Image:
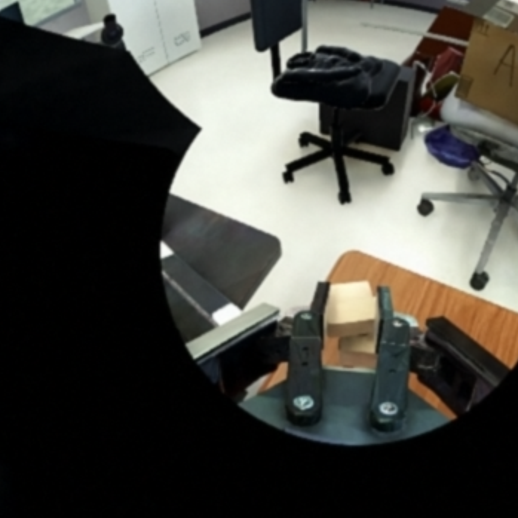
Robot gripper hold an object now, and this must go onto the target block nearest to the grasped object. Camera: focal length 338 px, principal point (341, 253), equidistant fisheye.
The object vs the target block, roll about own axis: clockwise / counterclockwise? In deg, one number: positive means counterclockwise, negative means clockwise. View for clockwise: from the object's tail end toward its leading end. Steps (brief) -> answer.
Across its leading end, its midline runs from (323, 319) to (371, 313)
Matched to the target block, that would run from (323, 314) to (372, 318)
So it's rolled about 15° counterclockwise
So: +15
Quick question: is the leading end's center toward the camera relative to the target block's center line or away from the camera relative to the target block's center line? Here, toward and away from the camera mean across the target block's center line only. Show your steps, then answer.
Leading end at (347, 316), target block at (363, 329)
Gap along the axis ≈ 9.6 mm
Pushed straight on, it lands at (347, 323)
Its miss has a component of 4.6 px away from the camera
Scale that way ≈ 1.43 px/mm
Offset = 4.6 / 1.43 = 3.2 mm
So: Away
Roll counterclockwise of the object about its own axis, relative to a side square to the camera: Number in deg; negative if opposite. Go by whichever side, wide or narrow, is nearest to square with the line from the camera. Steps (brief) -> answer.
Across its leading end, its midline runs from (323, 319) to (371, 313)
Square to the camera, that would run from (323, 314) to (372, 318)
So it's rolled about 15° counterclockwise
So: +15
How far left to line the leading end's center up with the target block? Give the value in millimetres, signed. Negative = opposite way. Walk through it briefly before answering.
Leading end at (347, 316), target block at (363, 329)
Gap along the axis ≈ 9.6 mm
Pushed straight on, it lands at (347, 323)
Its miss has a component of 17.1 px left
Scale that way ≈ 1.59 px/mm
Offset = 17.1 / 1.59 = 10.8 mm
So: -10.8
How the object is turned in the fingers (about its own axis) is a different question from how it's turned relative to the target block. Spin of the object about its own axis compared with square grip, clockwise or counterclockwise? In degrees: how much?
15° counterclockwise
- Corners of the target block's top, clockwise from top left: (342, 306), (387, 310), (386, 354), (337, 350)
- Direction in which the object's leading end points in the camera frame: [-0.03, 0.73, 0.68]
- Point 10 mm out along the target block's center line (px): (364, 322)
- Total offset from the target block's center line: 11.2 mm
